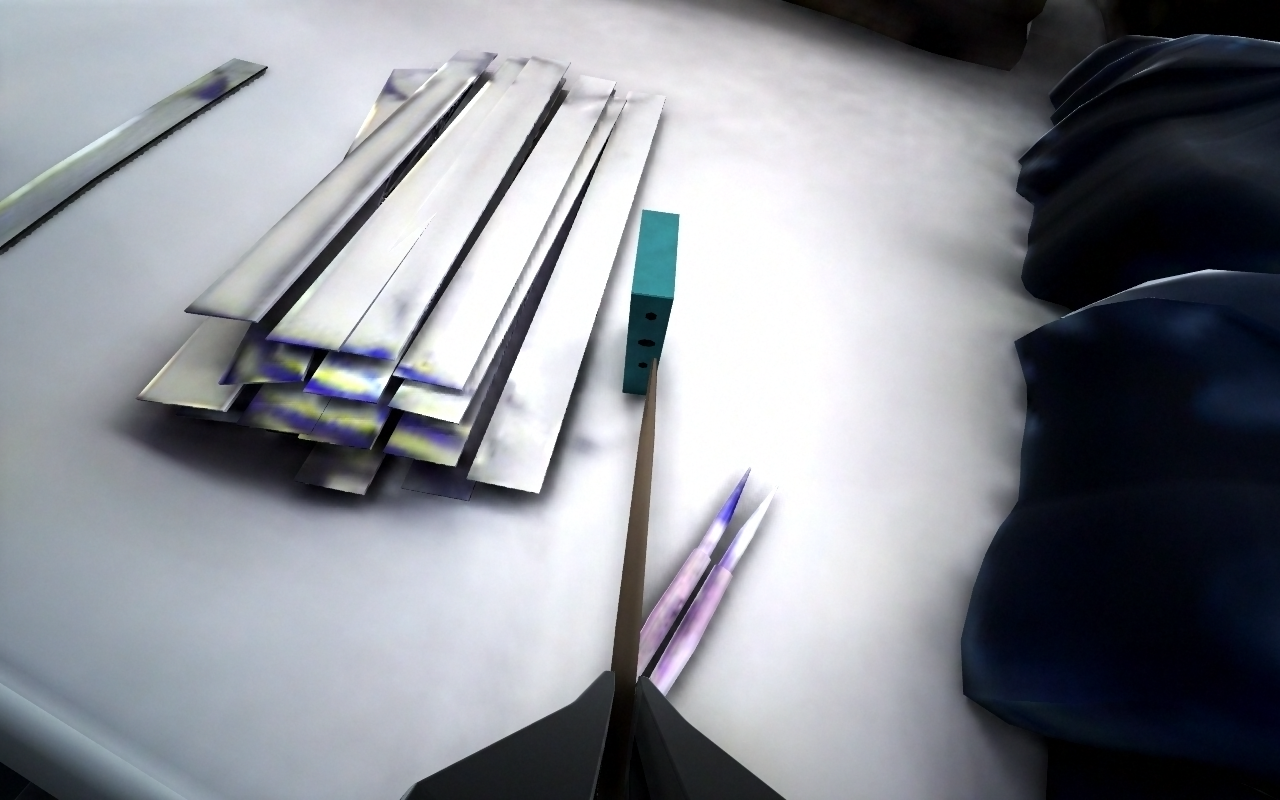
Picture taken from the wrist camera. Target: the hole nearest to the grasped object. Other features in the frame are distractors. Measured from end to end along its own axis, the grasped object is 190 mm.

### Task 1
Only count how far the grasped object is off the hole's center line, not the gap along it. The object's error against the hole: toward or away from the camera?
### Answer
Away
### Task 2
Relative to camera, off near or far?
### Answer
Far
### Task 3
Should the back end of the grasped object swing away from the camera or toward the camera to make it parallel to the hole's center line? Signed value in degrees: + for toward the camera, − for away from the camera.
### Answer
0
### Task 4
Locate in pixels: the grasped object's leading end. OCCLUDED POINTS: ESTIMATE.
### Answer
[654, 359]
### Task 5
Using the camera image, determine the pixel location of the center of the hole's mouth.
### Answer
[646, 343]
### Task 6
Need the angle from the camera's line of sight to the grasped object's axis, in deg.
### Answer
56°
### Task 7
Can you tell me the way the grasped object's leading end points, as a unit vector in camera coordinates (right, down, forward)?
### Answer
[0.10, -0.88, 0.47]
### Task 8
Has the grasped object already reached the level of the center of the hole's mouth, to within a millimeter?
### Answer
no
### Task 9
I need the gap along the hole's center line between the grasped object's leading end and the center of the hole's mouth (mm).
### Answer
5 mm
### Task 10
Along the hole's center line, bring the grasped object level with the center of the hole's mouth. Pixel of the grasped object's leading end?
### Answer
[655, 349]
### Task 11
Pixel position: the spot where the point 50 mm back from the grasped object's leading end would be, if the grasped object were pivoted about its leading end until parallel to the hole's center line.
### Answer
[644, 479]
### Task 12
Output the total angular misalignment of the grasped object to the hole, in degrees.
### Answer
1°
